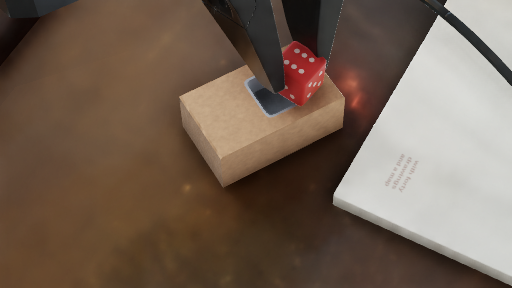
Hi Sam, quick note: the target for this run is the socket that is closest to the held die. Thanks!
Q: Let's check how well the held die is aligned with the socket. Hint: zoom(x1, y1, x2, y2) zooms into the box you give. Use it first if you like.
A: zoom(170, 0, 360, 190)
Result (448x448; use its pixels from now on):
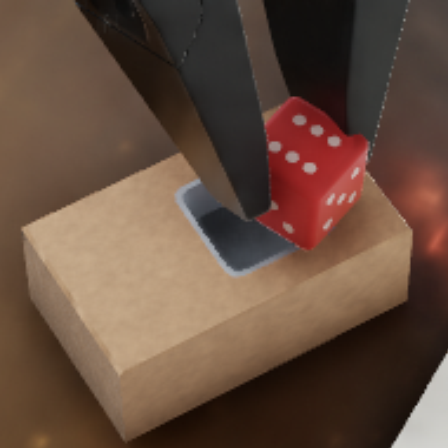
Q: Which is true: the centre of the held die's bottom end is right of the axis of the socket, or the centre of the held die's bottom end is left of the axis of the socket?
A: right
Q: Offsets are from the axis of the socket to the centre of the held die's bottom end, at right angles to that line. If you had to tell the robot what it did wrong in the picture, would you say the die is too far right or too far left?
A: I'd say it's too far right.
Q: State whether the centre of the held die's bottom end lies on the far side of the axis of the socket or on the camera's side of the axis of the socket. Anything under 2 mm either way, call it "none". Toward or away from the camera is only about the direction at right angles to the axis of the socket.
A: none
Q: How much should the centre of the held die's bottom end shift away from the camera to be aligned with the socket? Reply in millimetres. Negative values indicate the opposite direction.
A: -0.6
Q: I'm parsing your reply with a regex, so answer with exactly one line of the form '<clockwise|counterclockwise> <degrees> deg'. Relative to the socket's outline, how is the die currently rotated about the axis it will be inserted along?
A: counterclockwise 23 deg
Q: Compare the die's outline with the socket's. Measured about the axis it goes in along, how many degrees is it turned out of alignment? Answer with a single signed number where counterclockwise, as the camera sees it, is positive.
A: +23 degrees
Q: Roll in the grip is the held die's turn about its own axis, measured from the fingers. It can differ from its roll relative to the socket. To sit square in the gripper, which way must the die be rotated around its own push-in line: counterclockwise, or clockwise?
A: It must be rotated clockwise, by 20 degrees.
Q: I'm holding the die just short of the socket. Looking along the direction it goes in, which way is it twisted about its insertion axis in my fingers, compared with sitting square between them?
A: Counterclockwise
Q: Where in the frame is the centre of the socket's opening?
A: (254, 210)
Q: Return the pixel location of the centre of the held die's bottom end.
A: (298, 202)
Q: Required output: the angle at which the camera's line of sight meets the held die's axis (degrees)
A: 36
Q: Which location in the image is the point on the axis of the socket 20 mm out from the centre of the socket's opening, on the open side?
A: (254, 127)
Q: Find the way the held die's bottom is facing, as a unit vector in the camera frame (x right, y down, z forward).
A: [-0.03, 0.54, 0.84]
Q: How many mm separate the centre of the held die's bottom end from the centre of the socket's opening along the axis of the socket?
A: 1.3 mm
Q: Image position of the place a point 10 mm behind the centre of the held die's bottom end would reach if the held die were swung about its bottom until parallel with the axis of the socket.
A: (298, 161)
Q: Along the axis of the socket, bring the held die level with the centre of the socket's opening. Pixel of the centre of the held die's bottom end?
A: (297, 207)
